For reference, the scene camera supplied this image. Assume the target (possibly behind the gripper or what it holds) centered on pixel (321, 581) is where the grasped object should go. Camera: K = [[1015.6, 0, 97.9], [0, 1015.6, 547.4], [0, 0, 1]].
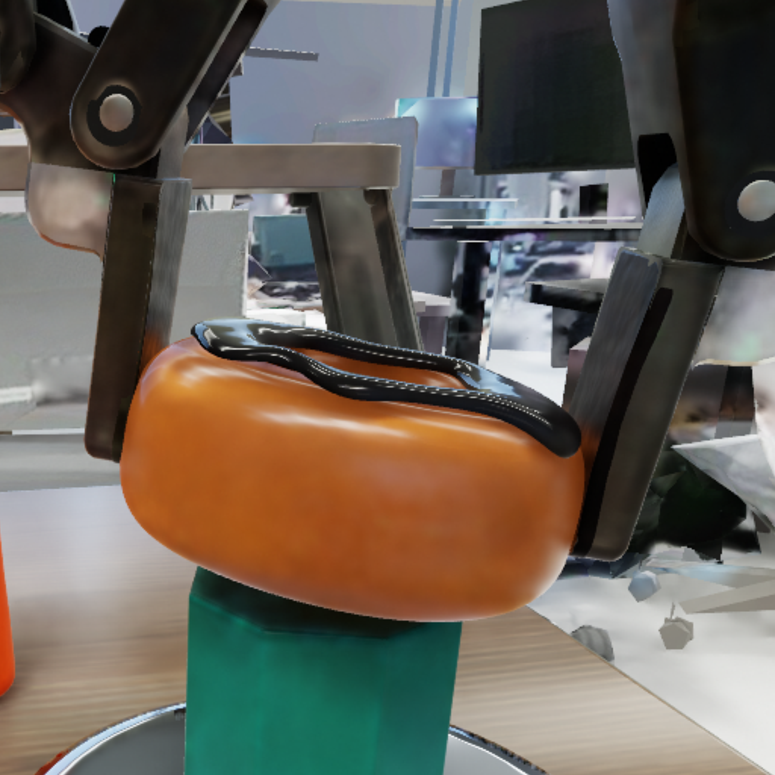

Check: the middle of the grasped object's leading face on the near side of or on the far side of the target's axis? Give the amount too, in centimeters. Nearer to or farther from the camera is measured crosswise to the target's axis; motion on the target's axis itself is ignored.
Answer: Far side, 0.02 cm
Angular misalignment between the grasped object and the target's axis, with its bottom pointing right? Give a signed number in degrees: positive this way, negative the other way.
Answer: -8.1
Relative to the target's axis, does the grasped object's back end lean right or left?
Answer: Right
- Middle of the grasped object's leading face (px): (325,546)
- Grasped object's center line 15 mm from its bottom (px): (348,446)
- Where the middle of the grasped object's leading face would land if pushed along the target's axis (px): (322,581)
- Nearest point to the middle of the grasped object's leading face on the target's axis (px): (323,547)
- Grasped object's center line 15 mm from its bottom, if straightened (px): (332,445)
